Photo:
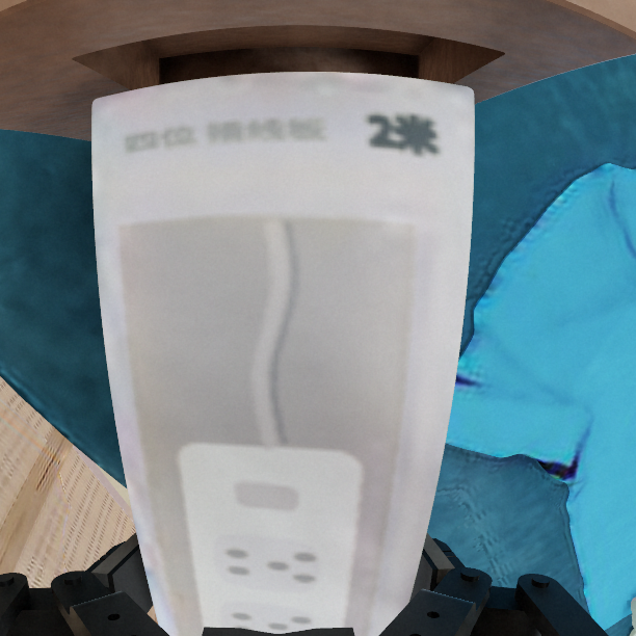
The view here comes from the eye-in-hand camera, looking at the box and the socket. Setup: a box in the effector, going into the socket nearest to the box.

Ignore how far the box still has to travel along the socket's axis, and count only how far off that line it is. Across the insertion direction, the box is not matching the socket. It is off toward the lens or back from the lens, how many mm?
Back from the lens, 4.7 mm.

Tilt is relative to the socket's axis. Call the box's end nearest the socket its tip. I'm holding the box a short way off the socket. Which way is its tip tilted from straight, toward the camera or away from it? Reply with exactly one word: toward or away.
away

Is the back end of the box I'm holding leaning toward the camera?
Yes.
